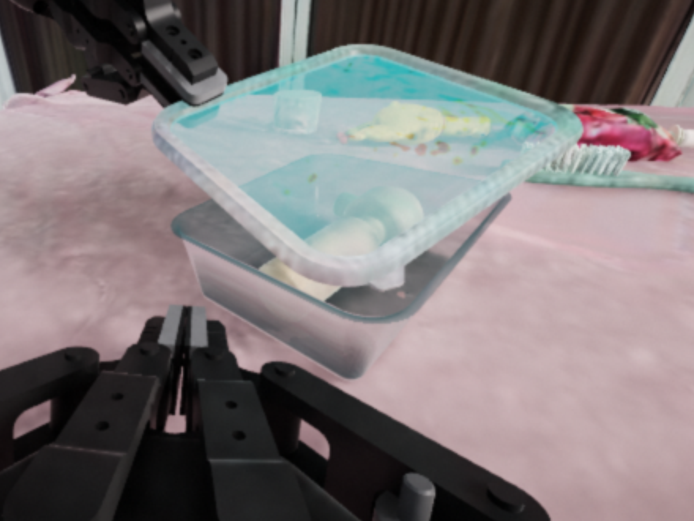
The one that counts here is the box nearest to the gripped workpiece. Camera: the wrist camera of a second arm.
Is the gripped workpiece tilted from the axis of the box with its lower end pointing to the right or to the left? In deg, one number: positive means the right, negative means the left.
-7

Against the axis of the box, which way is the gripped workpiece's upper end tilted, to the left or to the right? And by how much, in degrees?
Right, 7°

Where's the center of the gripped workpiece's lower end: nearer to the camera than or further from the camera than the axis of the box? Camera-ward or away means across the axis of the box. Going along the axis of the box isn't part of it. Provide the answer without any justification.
Nearer

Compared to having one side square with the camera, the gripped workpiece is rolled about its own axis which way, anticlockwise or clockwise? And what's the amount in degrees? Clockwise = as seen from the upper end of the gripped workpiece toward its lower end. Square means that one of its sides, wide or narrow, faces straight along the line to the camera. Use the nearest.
Clockwise, 30°

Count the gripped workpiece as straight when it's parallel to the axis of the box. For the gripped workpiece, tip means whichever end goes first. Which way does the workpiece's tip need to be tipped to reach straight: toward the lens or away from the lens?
Toward the lens, by 15°.

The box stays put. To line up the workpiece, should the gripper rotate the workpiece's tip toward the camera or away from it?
Rotate the tip 15° toward the camera.

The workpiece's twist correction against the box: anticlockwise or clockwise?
The twist correction is anticlockwise.

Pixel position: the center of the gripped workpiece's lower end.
(358, 131)

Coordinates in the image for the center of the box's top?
(344, 205)

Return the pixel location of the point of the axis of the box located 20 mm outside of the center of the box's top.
(349, 166)

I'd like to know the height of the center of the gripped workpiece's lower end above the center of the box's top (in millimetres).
39.5 mm

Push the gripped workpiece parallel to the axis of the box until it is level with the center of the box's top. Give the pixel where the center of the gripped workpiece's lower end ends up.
(346, 215)
